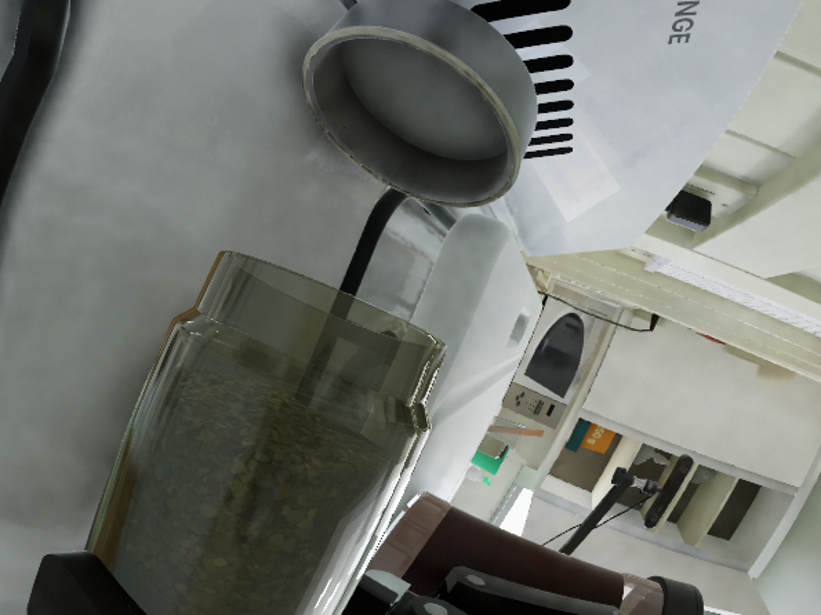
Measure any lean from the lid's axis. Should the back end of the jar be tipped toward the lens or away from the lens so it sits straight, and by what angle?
Toward the lens, 4°
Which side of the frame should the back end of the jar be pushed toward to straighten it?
Left
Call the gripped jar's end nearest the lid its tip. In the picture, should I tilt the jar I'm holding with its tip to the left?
No
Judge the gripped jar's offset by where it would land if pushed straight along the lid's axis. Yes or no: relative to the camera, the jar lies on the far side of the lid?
Yes
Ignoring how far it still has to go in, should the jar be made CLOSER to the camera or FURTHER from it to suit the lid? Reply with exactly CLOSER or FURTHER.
CLOSER
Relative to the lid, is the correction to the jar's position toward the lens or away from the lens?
Toward the lens
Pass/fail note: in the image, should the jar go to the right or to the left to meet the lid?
To the left
